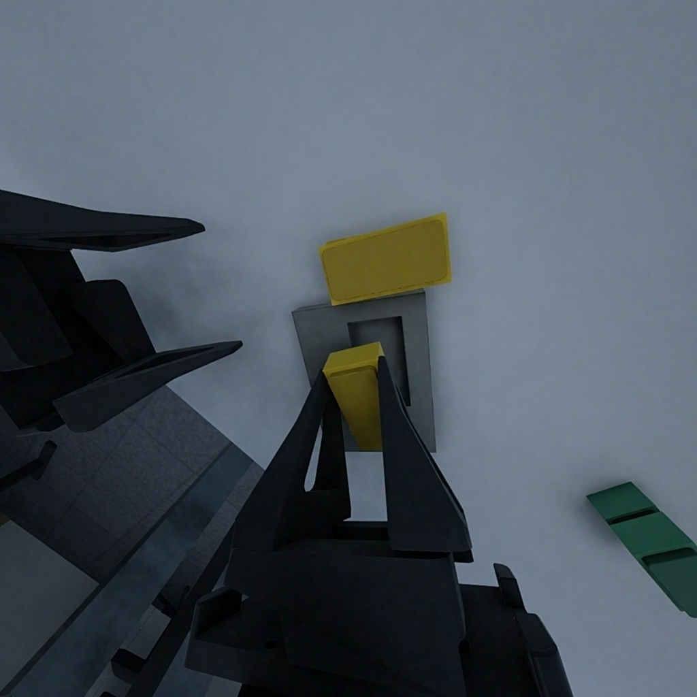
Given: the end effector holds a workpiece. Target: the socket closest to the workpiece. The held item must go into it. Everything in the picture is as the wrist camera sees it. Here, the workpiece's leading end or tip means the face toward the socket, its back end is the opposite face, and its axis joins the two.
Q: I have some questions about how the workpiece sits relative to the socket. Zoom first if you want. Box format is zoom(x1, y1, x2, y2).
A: zoom(220, 220, 440, 440)
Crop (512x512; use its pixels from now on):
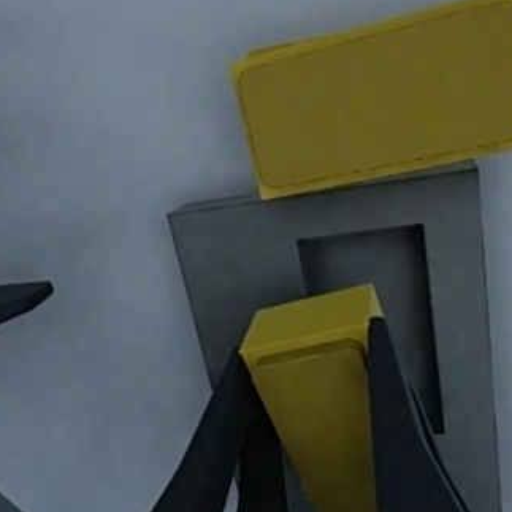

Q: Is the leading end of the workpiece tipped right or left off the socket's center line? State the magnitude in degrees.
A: Left, 3°

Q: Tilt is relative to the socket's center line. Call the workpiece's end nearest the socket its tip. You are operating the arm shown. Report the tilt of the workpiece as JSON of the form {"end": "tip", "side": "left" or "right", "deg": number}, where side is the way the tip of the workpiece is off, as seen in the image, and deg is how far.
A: {"end": "tip", "side": "left", "deg": 3}

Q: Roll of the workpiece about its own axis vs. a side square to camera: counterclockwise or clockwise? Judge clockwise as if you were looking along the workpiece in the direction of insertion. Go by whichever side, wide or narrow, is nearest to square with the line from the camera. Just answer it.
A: Counterclockwise

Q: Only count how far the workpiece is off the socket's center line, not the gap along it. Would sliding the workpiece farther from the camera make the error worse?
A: Yes

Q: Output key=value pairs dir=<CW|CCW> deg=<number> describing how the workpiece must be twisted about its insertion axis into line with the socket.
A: dir=CW deg=8

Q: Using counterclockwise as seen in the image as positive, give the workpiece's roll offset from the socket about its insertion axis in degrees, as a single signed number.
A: 8

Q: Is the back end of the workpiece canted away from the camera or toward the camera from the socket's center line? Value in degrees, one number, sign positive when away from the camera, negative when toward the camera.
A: 8

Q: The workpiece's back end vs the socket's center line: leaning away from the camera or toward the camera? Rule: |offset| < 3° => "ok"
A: Away
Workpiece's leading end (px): x=349, y=393
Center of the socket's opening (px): x=373, y=340
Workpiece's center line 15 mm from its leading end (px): x=345, y=430
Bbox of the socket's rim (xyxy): [296, 222, 445, 437]
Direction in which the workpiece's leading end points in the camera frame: [0.16, -0.49, 0.86]
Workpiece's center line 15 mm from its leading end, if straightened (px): x=343, y=423
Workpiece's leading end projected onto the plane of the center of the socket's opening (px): x=356, y=362
